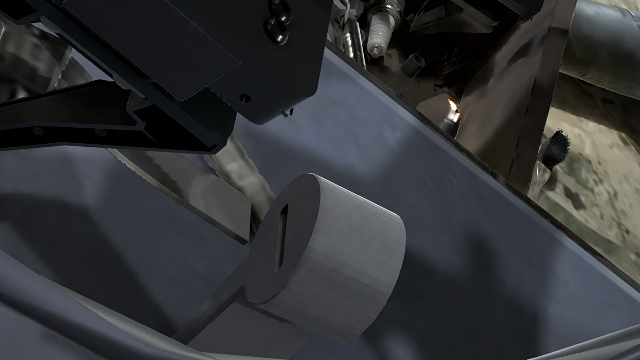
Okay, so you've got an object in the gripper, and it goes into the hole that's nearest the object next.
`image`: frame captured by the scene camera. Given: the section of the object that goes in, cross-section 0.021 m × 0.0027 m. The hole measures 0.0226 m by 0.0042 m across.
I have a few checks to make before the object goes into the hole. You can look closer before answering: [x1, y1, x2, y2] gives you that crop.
[40, 70, 310, 340]
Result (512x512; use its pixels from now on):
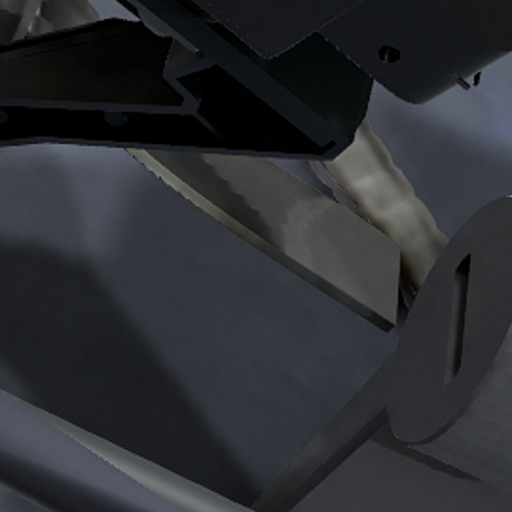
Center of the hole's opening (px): (457, 318)
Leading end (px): (397, 290)
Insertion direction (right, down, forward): [0.83, 0.41, 0.37]
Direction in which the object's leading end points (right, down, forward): [0.80, 0.47, 0.38]
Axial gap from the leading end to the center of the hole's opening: 8.1 mm
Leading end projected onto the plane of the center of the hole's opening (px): (446, 313)
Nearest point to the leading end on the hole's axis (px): (408, 294)
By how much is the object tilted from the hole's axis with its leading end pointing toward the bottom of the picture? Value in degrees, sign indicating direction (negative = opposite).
+4.0
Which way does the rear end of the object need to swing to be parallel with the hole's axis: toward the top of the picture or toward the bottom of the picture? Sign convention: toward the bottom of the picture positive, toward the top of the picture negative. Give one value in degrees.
+4.0
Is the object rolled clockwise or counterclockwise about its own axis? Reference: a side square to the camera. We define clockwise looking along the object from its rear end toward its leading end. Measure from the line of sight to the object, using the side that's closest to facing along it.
Clockwise
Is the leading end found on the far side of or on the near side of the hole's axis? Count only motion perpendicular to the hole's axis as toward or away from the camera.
Far side
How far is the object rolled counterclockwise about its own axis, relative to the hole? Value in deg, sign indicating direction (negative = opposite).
+13.0
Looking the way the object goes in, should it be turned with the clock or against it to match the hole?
With it
